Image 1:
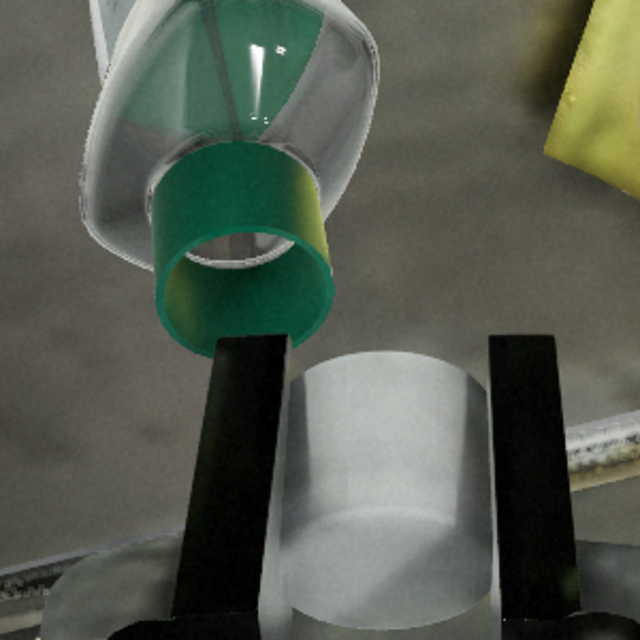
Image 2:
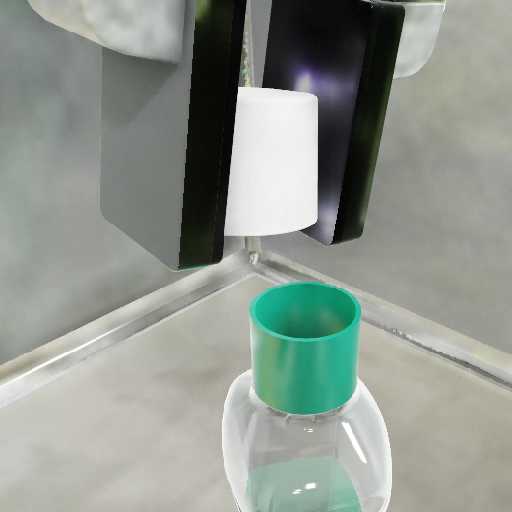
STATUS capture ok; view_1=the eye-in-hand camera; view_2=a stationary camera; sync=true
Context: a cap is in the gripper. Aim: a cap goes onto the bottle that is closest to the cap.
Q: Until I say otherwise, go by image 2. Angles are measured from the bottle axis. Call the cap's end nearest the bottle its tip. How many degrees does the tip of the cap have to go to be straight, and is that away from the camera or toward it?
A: 12°, away from the camera

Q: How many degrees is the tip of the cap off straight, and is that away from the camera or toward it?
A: 12°, toward the camera

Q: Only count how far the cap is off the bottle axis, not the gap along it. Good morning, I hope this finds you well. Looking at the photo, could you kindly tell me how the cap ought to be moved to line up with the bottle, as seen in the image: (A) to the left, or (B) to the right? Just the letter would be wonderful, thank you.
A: B

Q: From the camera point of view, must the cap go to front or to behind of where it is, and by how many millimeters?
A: To behind, 7.6 mm

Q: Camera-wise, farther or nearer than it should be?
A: Nearer
